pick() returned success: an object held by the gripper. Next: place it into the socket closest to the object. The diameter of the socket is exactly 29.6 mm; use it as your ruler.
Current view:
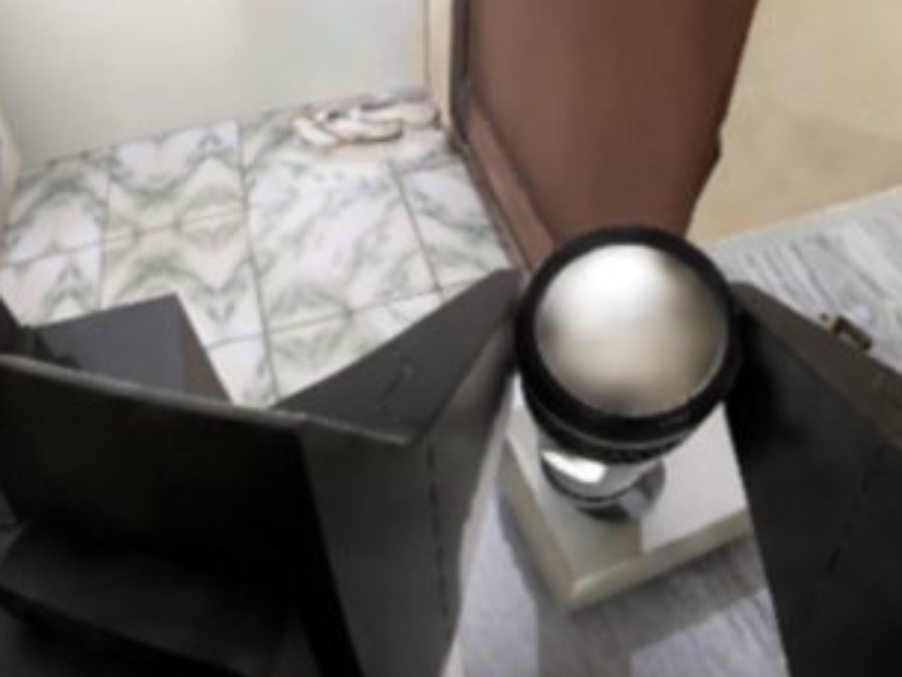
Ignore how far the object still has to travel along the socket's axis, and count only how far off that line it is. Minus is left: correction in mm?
7 mm
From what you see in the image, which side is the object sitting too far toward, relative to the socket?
The left
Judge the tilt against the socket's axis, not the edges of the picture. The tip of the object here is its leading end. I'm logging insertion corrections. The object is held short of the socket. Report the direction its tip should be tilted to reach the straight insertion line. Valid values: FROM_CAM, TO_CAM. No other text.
TO_CAM
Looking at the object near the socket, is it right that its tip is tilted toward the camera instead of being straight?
No
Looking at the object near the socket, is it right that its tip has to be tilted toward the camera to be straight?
Yes
